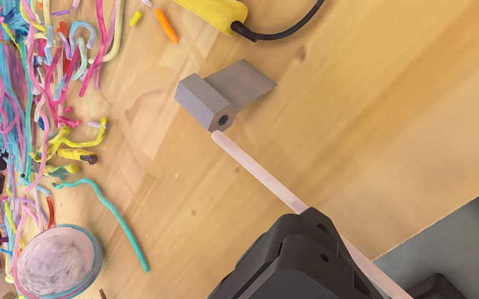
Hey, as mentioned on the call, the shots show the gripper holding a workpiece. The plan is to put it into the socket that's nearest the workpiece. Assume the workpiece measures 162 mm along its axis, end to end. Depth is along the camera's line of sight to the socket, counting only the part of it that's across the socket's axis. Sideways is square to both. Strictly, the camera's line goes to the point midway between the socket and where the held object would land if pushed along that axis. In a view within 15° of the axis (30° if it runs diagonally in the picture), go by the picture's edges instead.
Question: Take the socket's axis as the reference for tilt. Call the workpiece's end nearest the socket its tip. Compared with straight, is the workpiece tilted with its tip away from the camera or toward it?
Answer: It's tilted with its tip toward the camera.

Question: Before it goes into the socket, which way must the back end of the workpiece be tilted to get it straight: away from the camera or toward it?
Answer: The back end must be tilted 11° toward the camera.

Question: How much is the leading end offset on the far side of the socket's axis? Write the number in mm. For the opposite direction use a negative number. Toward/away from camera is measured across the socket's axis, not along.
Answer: -5

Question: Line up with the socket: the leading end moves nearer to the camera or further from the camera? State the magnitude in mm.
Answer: 5 mm further

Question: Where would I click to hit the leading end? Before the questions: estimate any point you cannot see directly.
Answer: (213, 132)

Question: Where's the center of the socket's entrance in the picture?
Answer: (223, 120)

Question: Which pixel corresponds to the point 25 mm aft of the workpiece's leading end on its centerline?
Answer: (240, 156)

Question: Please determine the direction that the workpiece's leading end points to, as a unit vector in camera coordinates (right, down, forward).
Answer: [-0.73, -0.64, 0.25]

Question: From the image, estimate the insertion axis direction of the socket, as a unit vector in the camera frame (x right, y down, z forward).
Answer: [-0.66, -0.62, 0.43]

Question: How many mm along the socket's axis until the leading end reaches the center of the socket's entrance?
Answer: 4 mm

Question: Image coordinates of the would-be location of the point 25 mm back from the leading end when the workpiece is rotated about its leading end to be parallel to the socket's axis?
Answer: (238, 156)

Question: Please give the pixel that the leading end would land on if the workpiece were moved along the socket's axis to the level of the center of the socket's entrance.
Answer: (209, 128)
